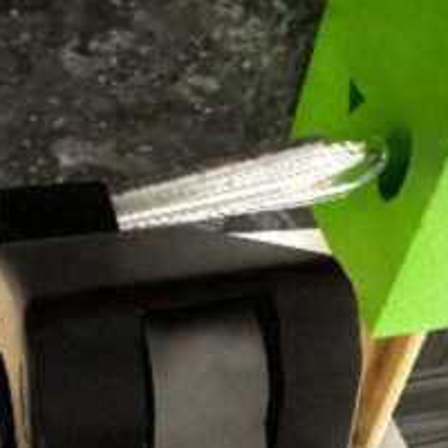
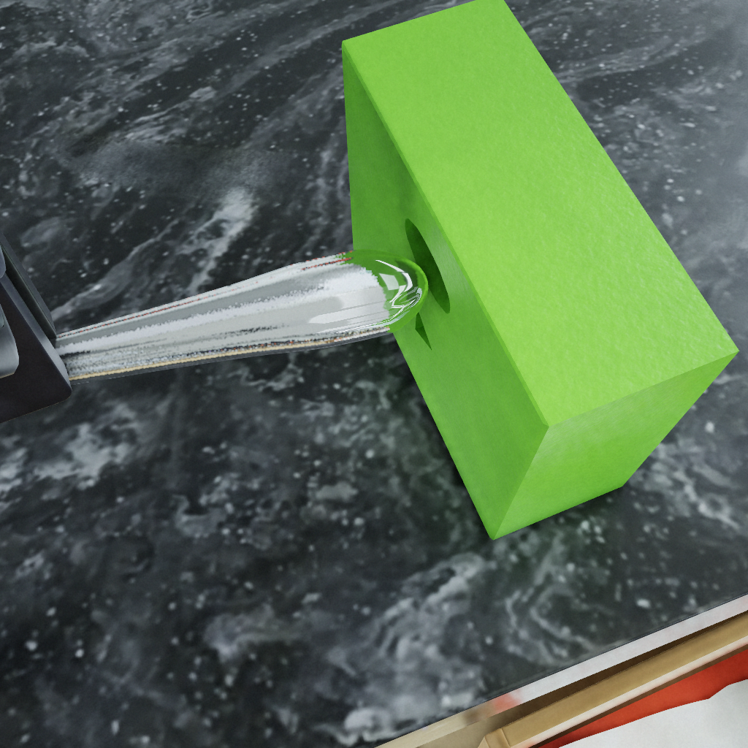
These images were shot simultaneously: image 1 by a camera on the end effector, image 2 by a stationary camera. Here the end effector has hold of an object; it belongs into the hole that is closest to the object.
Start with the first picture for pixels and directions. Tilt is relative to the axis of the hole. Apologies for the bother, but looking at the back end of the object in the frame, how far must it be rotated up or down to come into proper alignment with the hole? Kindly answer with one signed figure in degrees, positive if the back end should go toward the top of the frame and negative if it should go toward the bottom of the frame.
+7°

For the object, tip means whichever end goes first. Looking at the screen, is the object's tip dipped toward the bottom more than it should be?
No

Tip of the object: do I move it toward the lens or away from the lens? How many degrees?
Toward the lens, 8°

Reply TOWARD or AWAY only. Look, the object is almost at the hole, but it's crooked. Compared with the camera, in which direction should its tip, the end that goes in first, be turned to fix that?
TOWARD

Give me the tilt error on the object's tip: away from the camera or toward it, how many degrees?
Away from the camera, 8°

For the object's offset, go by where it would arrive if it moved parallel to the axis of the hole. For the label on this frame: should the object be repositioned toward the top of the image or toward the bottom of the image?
Bottom

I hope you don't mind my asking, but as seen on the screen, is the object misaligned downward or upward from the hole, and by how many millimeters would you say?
Upward, 2 mm

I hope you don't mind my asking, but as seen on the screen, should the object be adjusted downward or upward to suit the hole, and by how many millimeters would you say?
Downward, 2 mm

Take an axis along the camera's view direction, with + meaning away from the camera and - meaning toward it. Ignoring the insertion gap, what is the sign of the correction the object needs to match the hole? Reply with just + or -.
-
